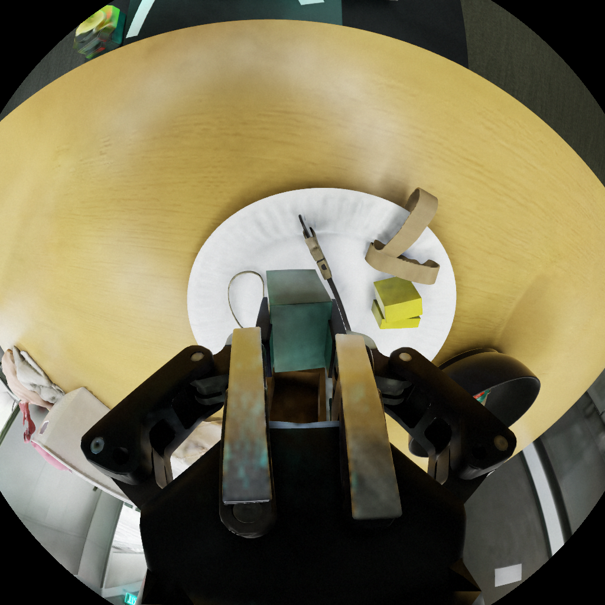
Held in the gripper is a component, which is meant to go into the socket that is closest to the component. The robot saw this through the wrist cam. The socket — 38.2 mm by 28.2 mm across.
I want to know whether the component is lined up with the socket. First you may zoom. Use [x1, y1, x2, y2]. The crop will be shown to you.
[120, 280, 360, 520]
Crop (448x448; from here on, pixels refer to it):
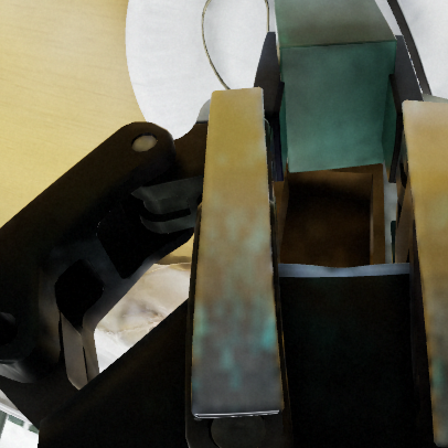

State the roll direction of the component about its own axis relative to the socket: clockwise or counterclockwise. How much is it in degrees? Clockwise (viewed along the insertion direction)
12 degrees counterclockwise

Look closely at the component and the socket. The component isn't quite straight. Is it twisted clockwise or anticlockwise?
anticlockwise

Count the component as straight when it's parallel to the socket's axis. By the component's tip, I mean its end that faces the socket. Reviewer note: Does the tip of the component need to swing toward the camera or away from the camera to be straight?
The tip needs to swing 4° away from the camera.

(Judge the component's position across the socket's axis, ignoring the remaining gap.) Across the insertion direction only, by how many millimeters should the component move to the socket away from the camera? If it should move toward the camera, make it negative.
-22.4 mm

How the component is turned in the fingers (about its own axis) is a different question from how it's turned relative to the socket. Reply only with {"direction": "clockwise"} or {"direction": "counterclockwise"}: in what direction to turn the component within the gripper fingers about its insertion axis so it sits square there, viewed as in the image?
{"direction": "clockwise"}

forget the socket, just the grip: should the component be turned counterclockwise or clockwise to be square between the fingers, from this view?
clockwise

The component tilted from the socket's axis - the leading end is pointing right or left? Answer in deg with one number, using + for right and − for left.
0

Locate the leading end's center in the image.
(327, 127)

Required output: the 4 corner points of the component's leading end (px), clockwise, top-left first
(279, 94), (359, 89), (385, 165), (287, 175)

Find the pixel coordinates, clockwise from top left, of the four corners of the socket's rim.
(286, 168), (373, 172), (373, 278), (268, 271)

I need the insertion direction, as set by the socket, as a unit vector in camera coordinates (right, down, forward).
[-0.02, 0.83, 0.56]

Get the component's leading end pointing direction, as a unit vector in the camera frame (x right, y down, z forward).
[-0.02, 0.87, 0.49]

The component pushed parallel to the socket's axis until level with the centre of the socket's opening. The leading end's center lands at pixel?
(327, 163)
